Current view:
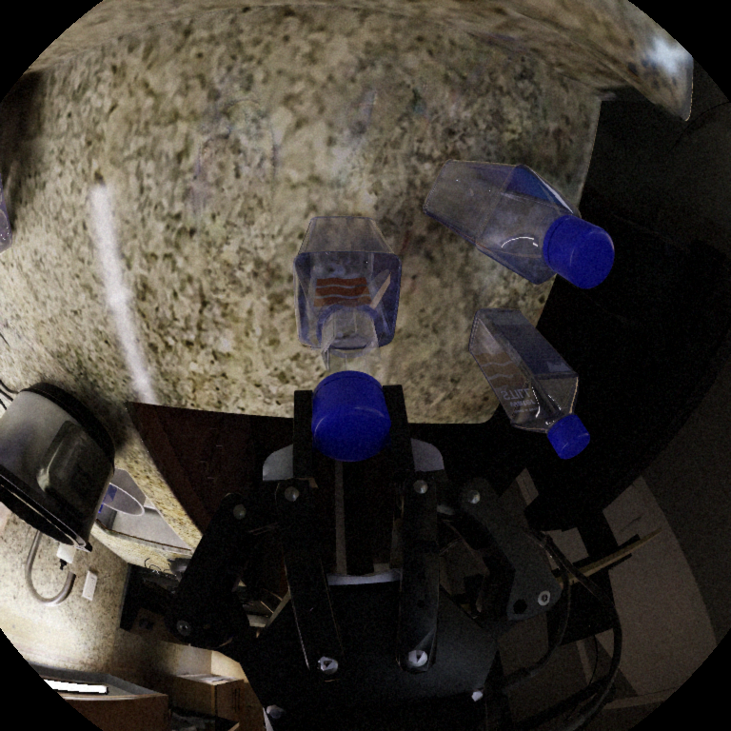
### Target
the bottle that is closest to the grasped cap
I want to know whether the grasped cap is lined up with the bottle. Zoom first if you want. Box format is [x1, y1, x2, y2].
[270, 270, 470, 470]
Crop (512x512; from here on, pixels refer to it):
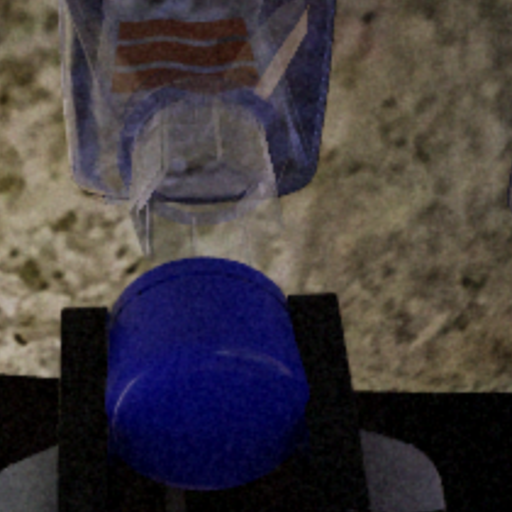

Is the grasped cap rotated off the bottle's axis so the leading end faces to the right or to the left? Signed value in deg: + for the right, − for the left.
-1

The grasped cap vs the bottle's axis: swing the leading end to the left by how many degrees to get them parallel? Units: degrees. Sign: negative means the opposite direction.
-1

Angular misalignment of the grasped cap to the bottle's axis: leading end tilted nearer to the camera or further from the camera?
Further

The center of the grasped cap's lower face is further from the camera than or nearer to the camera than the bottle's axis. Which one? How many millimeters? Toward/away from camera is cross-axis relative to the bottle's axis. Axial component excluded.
15.9 mm further
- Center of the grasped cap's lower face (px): x=200, y=335
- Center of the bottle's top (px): x=208, y=221
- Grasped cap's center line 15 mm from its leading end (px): x=206, y=397
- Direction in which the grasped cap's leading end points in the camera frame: [-0.10, -0.53, 0.84]
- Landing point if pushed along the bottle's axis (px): x=197, y=295
